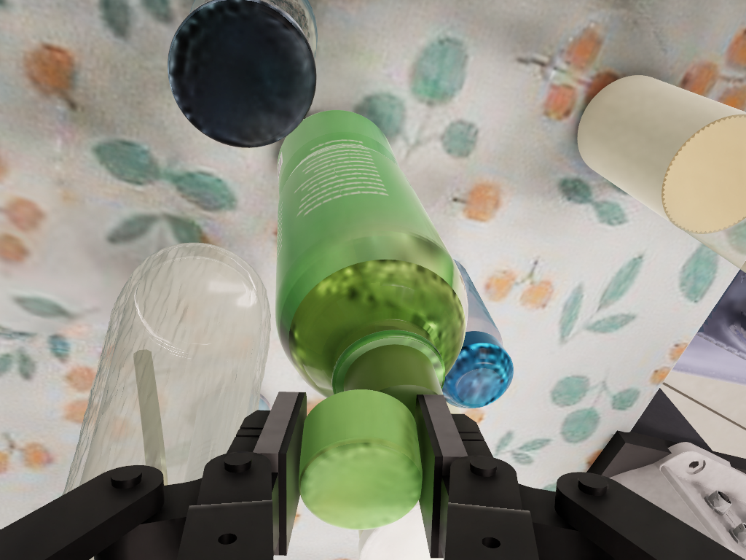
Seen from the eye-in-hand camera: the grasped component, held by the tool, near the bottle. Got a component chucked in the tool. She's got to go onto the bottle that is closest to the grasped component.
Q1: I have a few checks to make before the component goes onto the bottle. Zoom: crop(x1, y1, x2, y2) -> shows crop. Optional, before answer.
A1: crop(240, 270, 530, 560)
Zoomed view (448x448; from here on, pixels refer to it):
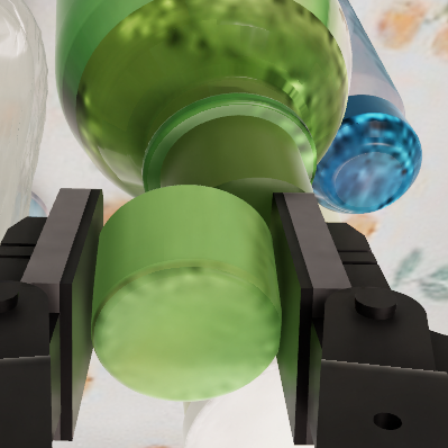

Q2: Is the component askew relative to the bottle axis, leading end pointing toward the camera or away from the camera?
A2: Away

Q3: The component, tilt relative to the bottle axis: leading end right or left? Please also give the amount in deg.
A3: 4.9° right

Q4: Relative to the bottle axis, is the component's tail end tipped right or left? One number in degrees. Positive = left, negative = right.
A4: 4.9

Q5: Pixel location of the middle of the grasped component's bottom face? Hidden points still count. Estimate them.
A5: [184, 254]

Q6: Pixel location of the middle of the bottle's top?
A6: [247, 239]

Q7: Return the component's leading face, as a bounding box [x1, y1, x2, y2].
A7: [95, 183, 273, 318]

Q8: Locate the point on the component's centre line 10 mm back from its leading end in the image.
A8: [186, 299]

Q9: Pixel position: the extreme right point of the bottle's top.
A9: [323, 222]

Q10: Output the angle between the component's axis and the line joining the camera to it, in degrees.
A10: 42.8

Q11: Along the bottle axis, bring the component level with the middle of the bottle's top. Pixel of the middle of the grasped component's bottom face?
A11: [183, 246]

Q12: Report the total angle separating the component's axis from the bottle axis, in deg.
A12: 5.3
